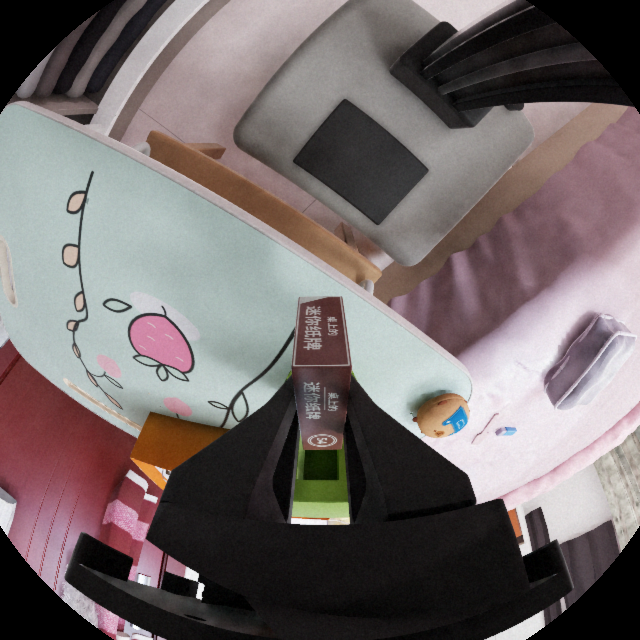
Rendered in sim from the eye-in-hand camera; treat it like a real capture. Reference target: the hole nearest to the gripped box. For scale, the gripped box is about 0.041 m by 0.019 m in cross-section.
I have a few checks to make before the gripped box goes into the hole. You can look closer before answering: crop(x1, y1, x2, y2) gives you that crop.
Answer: crop(170, 290, 460, 580)
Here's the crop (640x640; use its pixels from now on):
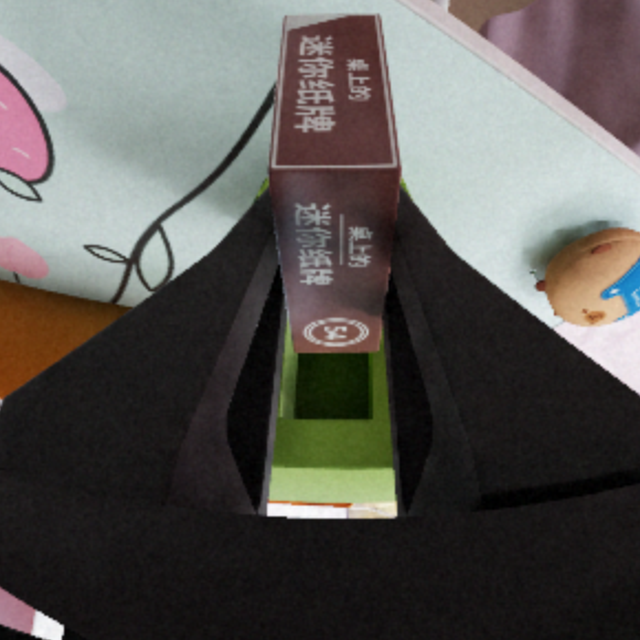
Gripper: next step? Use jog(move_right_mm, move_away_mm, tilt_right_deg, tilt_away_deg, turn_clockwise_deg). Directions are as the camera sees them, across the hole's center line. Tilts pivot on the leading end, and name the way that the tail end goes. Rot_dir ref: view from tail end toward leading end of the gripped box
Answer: jog(-2.7, -4.8, -1, 1, 2)
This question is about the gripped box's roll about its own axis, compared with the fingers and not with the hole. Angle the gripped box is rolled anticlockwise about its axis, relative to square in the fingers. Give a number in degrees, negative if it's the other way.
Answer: +1.3
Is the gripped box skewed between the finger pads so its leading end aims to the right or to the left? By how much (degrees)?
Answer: Right, 0.1°
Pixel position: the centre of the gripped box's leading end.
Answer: (335, 277)
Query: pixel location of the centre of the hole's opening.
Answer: (328, 343)
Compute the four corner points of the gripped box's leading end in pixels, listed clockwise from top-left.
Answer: (298, 212), (370, 211), (379, 352), (293, 353)
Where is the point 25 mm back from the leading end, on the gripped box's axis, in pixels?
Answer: (334, 215)
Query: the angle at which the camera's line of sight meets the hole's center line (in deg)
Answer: 26.5°
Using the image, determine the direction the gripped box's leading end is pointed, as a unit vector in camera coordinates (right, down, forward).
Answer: [0.01, 0.79, 0.61]
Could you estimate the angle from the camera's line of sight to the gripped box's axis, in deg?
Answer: 31.6°
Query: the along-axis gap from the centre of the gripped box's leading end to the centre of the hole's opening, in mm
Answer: 26.1 mm
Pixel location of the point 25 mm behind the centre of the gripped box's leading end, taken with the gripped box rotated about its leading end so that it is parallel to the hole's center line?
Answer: (332, 213)
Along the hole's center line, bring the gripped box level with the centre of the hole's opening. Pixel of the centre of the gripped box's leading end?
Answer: (337, 327)
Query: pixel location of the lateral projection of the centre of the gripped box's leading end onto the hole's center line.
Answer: (324, 294)
